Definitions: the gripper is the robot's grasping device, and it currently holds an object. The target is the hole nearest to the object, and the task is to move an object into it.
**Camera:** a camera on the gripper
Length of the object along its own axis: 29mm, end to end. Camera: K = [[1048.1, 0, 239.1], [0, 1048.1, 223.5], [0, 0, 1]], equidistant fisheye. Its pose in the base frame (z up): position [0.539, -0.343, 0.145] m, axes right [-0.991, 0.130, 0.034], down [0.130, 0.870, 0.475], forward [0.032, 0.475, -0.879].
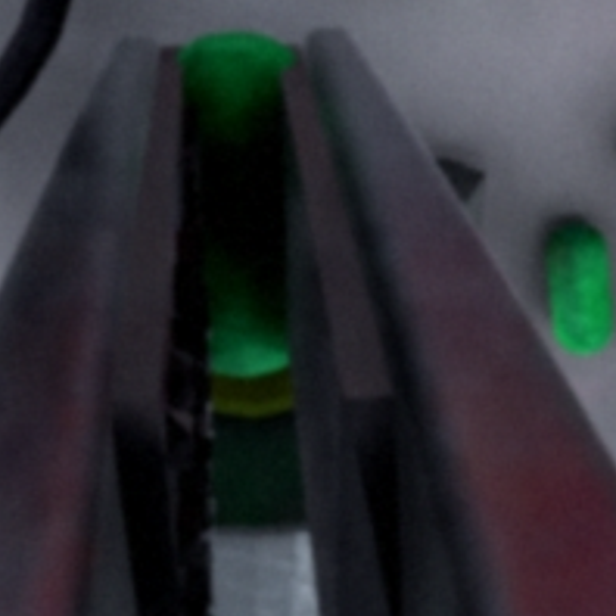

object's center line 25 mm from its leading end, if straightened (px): (242, 93)
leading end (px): (245, 358)
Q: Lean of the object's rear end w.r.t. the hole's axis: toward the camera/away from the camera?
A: away
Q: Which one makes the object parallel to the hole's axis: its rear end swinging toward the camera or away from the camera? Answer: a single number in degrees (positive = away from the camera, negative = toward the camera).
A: -4
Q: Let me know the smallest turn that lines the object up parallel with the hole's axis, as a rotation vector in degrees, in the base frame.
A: [-4, 1, -1]
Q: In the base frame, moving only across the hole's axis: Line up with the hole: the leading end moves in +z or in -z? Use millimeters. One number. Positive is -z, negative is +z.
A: +10.2
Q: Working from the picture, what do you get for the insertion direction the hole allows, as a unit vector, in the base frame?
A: [0.12, 0.99, 0.00]
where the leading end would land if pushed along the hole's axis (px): (246, 416)
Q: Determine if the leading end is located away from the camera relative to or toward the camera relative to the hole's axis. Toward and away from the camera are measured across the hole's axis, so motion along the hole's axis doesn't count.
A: toward
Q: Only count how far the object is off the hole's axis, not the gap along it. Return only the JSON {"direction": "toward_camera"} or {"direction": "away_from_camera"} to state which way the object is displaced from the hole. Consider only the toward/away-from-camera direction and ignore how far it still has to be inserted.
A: {"direction": "toward_camera"}
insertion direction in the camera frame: [0.01, 0.88, 0.48]
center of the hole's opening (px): (248, 352)
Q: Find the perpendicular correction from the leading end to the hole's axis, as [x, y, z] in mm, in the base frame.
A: [-0.6, 0.1, -10.2]
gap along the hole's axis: 6.7 mm
